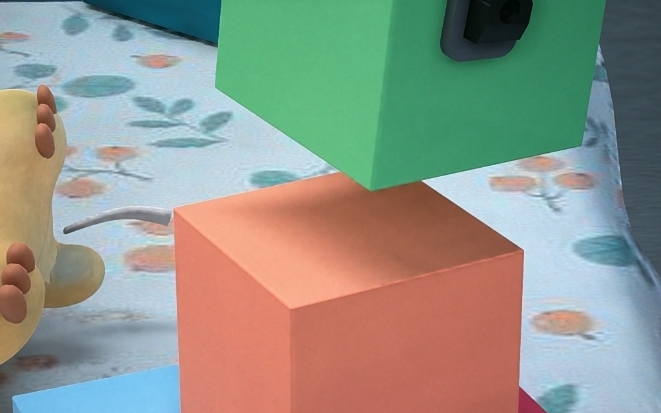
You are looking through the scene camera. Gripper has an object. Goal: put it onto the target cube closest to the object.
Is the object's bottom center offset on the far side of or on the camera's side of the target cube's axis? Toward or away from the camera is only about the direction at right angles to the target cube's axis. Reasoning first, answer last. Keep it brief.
Bottom at x=396, y=116, target cube at x=344, y=227
Gap along the axis ≈ 30.0 mm
Pushed straight on, it lands at x=394, y=219
Its miss has a component of 8.2 px away from the camera
Scale that way ≈ 1.54 px/mm
Offset = 8.2 / 1.54 = 5.3 mm
So: far side
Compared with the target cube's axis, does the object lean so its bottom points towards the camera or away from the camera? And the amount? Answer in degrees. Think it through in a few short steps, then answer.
If it were straight, the object would be seen about 68° from end-on
It's seen about 67° from end-on
Its top leans 68 - 67 = 1° towards the camera, so its bottom points away from the camera
So: 1° away
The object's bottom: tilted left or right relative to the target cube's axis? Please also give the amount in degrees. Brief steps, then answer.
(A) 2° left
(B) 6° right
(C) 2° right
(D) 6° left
Bottom at x=396, y=116
30 mm back along its center line: x=409, y=10
If it were straight, that would be at x=397, y=9
The difference has a component of 11.6 px right
At about 3.85 px/mm, that's 11.6 / 3.85 = 3.0 mm
Its top leans asin(3.0 / 30) = 6° that way, so its bottom points left
So: D
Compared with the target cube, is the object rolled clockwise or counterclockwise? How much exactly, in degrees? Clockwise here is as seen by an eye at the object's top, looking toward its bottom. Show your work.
Across its bottom, its midline runs from x=288, y=137 to x=497, y=97
Matched to the target cube, that would run from x=279, y=131 to x=506, y=103
So it's rolled about 7° counterclockwise
So: 7° counterclockwise
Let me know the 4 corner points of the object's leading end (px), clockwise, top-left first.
x=213, y=87, x=418, y=52, x=582, y=146, x=370, y=192
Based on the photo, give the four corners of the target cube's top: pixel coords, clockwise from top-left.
x=170, y=206, x=392, y=158, x=527, y=249, x=289, y=308
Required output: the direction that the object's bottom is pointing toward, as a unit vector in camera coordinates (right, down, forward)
[-0.10, 0.90, 0.43]
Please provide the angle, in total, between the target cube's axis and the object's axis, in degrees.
6
